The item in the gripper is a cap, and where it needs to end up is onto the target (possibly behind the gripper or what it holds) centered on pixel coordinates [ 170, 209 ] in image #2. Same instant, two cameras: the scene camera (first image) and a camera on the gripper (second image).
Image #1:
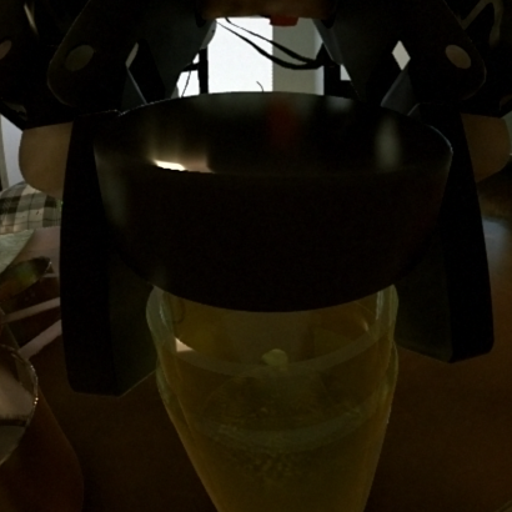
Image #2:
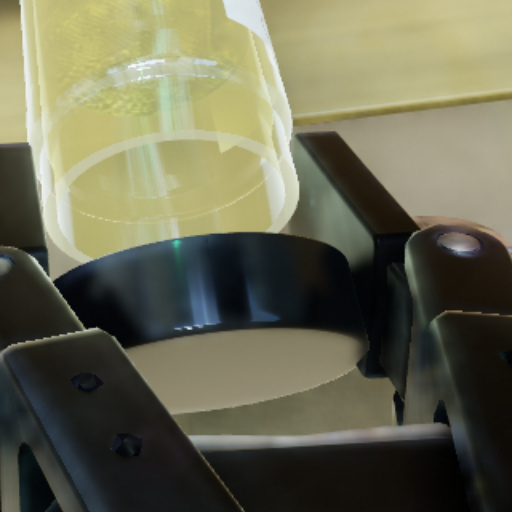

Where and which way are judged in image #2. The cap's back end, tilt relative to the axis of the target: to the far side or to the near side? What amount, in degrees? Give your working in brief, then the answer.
If it were straight, the cap would be seen about 61° from end-on
It's seen about 72° from end-on
Its back end leans 72 - 61 = 11° to the far side, so its leading end points to the near side
Answer: far side, 11°
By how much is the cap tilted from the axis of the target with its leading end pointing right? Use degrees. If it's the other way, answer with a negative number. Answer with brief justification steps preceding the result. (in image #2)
Leading end at [189, 291]
10 mm back along its center line: [202, 361]
If it were straight, that would be at [201, 356]
The difference has a component of 0.5 px right
At about 7.42 px/mm, that's 0.5 / 7.42 = 0.1 mm
Its back end leans asin(0.1 / 10) = 1° that way, so its leading end points left
Answer: -1
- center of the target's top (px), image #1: [270, 288]
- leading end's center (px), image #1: [271, 199]
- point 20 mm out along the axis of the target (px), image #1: [264, 156]
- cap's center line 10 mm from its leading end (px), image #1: [273, 129]
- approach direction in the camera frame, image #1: [0.00, 0.94, 0.33]
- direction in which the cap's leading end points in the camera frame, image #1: [-0.08, 0.87, 0.49]
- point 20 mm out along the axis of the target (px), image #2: [191, 330]
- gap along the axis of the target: 14.0 mm
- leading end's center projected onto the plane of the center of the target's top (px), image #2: [175, 209]
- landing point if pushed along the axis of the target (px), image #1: [275, 287]
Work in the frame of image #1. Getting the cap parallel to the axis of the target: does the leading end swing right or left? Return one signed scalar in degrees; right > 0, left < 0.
3
